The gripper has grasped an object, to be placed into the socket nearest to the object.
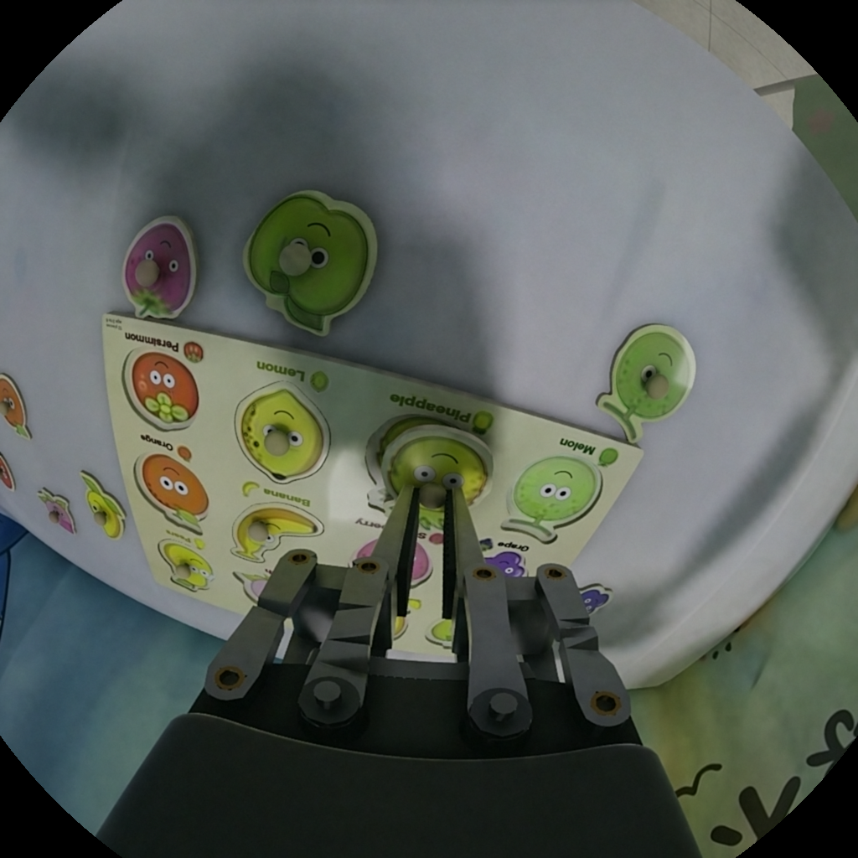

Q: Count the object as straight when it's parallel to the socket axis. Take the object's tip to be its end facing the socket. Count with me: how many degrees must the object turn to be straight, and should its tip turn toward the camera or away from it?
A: 5.5 degrees, away from the camera.

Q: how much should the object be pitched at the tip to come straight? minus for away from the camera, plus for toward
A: -5.5°

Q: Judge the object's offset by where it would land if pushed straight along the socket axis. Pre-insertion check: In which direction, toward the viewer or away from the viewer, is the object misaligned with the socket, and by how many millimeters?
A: Toward the viewer, 2.1 mm

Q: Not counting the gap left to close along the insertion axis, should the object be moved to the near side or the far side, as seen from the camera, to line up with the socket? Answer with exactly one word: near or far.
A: far

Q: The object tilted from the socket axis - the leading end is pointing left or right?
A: right
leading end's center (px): (434, 483)
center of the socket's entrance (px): (415, 474)
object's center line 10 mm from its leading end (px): (433, 498)
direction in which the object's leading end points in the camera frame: [0.06, -0.55, 0.83]
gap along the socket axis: 9.8 mm
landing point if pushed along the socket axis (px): (434, 471)
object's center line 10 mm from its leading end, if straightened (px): (435, 496)
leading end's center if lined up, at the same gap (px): (414, 486)
